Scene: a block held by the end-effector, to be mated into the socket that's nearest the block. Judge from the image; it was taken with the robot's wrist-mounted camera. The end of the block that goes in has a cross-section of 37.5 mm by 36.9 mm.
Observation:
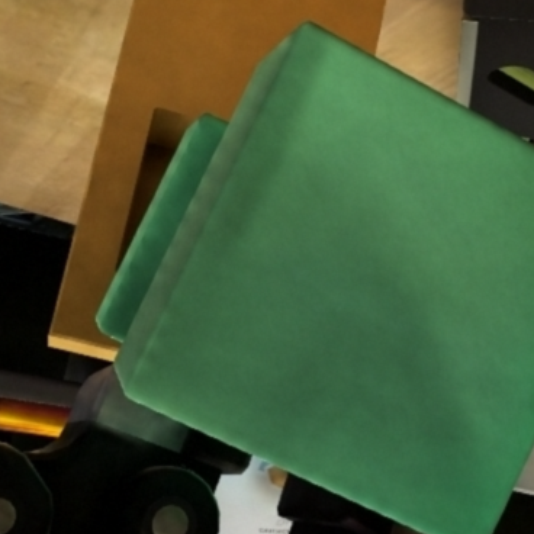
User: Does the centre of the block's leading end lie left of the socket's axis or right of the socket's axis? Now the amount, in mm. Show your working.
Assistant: Leading end at [237, 270], socket at [220, 210]
Gap along the axis ≈ 40.5 mm
Pushed straight in, it lands at [198, 297]
Its miss has a component of 22.7 px left
Scale that way ≈ 4.47 px/mm
Offset = 22.7 / 4.47 = 5.1 mm
Answer: Left, 5.1 mm
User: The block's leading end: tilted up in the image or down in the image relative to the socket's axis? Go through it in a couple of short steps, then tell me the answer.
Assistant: Leading end at [237, 270]
50 mm back along its center line: [322, 285]
If it were straight, that would be at [327, 209]
The difference has a component of 74.8 px down in the image
At about 8.37 px/mm, that's 74.8 / 8.37 = 8.9 mm
Its back end leans asin(8.9 / 50) = 10° that way, so its leading end points up in the image
Answer: Up
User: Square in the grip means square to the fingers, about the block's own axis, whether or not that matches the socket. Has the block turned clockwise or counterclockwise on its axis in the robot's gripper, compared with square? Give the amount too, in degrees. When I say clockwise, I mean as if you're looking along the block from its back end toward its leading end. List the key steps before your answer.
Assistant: Across its leading end, its midline runs from [191, 366] to [283, 175]
Square in the fingers, that would run from [193, 367] to [281, 174]
So it's rolled about 2° clockwise
Answer: Clockwise, 2 deg
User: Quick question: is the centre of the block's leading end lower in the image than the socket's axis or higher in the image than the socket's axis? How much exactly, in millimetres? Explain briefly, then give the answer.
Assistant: Leading end at [237, 270], socket at [220, 210]
Gap along the axis ≈ 40.5 mm
Pushed straight in, it lands at [198, 297]
Its miss has a component of 87.7 px down in the image
Scale that way ≈ 4.48 px/mm
Offset = 87.7 / 4.48 = 19.6 mm
Answer: Lower, 19.6 mm
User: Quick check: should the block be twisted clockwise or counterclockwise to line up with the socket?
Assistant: counterclockwise
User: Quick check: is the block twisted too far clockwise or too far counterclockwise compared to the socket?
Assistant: clockwise
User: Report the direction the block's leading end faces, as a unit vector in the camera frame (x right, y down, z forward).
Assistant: [-0.15, -0.06, 0.99]
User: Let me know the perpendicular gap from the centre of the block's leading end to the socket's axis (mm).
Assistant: 20.2 mm
